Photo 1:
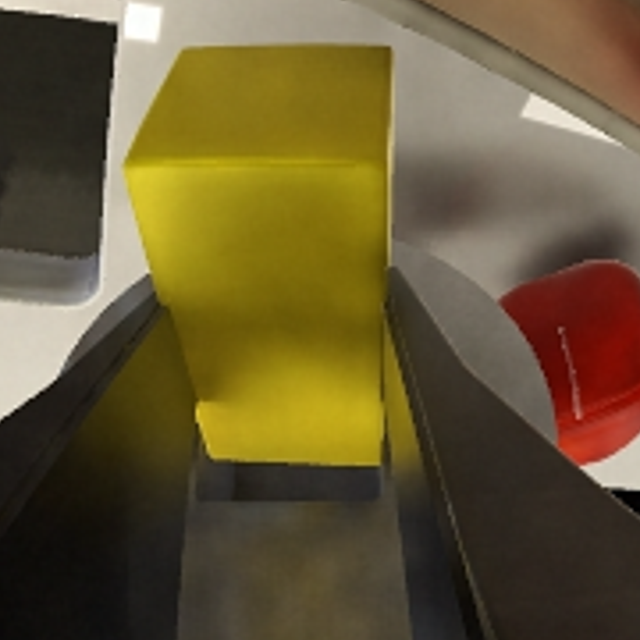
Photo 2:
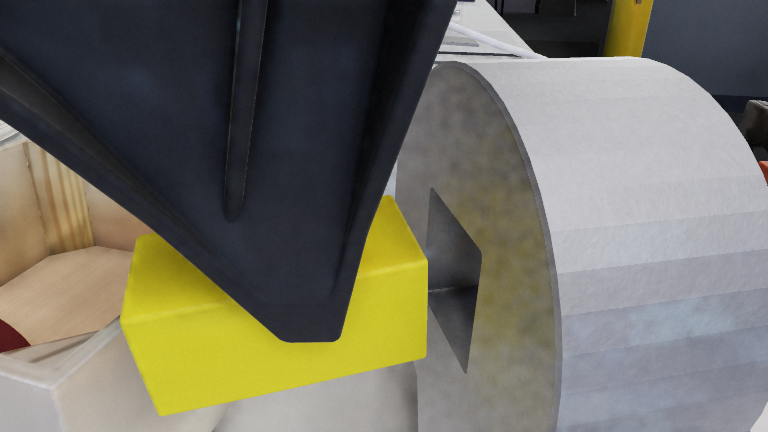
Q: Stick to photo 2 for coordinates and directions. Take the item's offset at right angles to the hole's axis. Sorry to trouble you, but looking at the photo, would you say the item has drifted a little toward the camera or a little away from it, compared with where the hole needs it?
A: away
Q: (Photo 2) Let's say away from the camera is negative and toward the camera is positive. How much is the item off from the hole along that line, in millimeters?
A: -3 mm
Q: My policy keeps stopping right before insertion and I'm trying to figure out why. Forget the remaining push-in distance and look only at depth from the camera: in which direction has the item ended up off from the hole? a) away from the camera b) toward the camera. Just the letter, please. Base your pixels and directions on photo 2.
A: a
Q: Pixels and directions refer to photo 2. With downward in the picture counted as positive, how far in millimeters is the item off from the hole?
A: -2 mm
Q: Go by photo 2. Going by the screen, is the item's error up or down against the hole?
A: The error is up on the screen.
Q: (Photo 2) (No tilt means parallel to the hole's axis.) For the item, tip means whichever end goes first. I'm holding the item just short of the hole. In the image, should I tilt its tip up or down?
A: Down
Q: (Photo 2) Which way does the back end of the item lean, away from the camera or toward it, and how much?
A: Away from the camera, 2 degrees.
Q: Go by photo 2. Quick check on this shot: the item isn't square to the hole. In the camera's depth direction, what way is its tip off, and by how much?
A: Toward the camera, 2°
